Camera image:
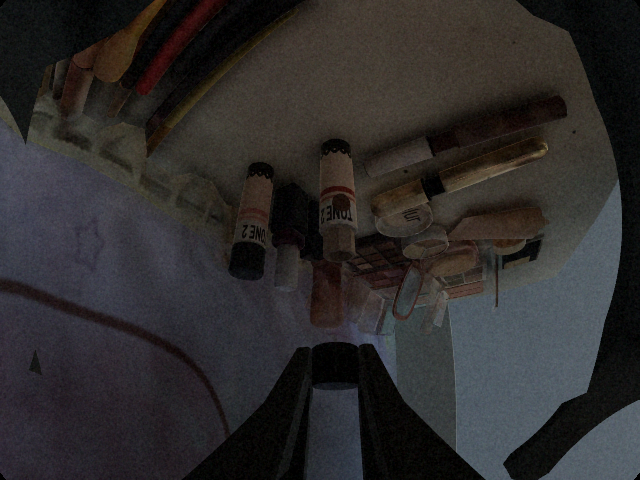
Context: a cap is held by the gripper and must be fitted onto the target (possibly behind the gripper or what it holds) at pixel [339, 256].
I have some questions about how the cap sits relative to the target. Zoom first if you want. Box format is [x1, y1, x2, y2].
[210, 170, 420, 380]
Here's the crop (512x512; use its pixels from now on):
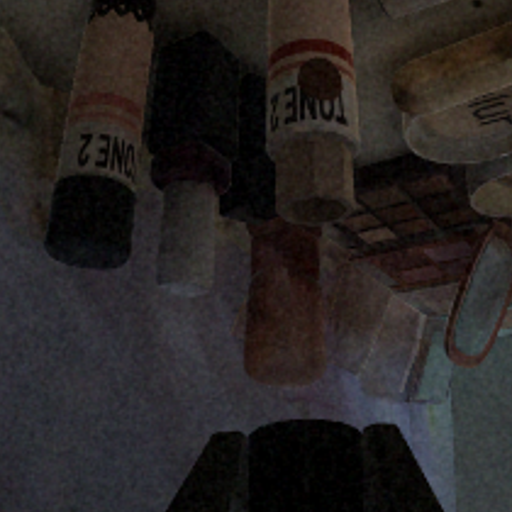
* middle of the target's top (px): (315, 210)
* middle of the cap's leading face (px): (305, 436)
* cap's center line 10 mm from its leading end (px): (305, 493)
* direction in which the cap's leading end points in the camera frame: [0.01, -0.75, 0.66]
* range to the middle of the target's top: 12.8 cm
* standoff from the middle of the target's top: 4.31 cm
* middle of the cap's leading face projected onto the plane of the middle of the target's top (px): (302, 205)

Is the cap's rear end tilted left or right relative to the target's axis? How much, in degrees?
0°

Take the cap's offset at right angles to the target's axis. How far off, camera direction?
2.7 mm too close to the camera.

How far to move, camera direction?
2.7 mm away from the camera.

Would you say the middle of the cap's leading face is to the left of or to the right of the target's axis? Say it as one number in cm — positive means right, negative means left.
-0.24

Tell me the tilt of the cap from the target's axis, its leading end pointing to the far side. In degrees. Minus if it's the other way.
14

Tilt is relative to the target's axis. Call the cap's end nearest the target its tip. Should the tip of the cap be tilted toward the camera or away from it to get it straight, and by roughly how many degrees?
Toward the camera, 14°
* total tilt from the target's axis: 14°
